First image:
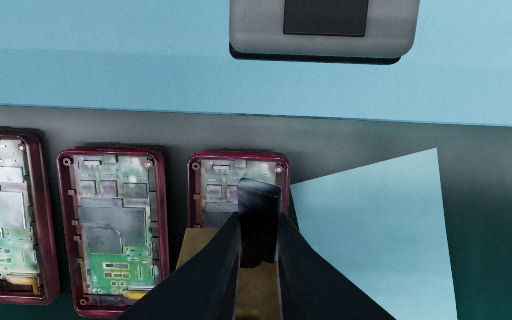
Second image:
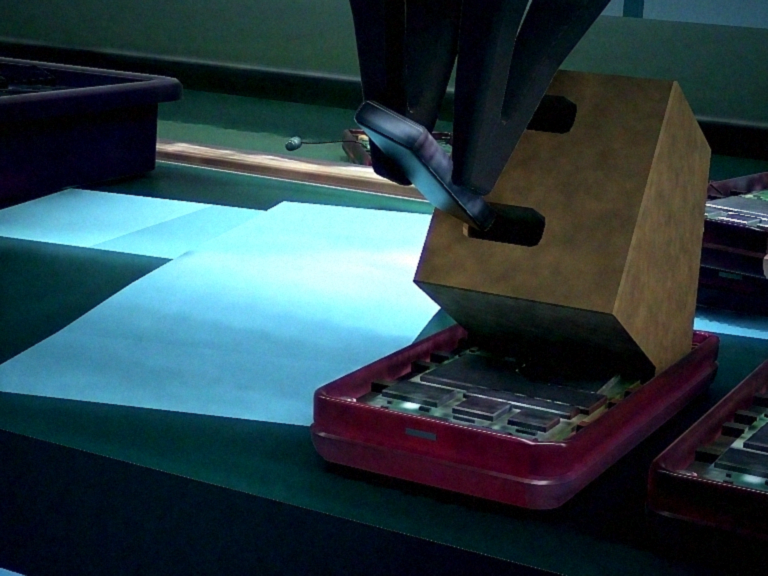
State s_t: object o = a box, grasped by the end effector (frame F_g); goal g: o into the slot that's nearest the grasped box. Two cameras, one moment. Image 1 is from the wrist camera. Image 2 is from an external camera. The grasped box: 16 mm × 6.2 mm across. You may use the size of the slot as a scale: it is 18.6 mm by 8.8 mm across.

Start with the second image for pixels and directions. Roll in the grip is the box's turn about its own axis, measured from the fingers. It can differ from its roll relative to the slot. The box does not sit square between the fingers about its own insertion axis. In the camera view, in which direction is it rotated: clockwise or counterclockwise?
Clockwise
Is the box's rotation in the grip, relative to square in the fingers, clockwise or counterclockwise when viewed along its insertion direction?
Clockwise
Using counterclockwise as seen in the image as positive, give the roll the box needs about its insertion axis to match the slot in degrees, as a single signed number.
18
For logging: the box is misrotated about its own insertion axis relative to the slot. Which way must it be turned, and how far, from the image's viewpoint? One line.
counterclockwise 18 degrees
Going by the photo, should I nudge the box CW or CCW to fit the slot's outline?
Nudge it 18° CCW.
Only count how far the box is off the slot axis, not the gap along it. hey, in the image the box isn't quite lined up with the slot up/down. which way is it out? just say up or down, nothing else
up
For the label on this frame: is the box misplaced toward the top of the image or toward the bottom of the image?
Top
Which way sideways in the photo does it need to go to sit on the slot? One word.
right
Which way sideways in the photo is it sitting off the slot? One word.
left
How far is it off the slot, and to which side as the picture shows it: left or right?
7.5 mm to the left
